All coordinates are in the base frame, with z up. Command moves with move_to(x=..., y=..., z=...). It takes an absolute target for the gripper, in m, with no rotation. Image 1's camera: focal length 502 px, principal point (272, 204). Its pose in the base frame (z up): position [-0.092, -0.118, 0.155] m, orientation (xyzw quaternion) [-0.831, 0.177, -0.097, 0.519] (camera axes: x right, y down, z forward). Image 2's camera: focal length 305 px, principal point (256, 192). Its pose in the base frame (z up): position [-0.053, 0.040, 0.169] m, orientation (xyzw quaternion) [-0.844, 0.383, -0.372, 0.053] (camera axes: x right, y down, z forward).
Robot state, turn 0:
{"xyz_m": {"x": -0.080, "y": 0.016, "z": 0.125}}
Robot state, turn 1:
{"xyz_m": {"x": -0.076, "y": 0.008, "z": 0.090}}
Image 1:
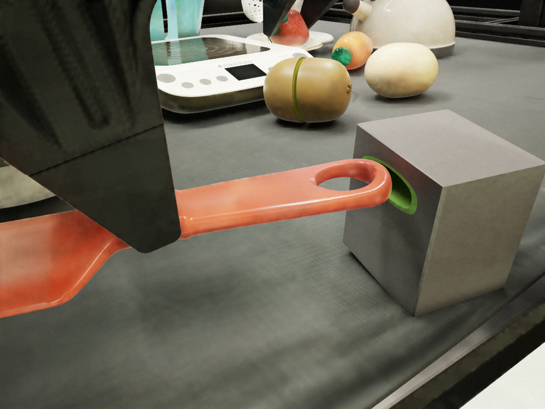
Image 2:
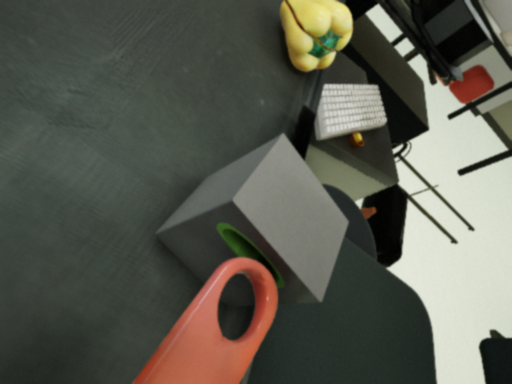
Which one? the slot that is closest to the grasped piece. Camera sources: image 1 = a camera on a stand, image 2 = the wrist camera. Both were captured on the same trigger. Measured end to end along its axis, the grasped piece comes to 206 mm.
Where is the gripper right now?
{"x": -0.076, "y": 0.008, "z": 0.090}
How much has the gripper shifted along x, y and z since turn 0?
{"x": 0.004, "y": -0.008, "z": -0.035}
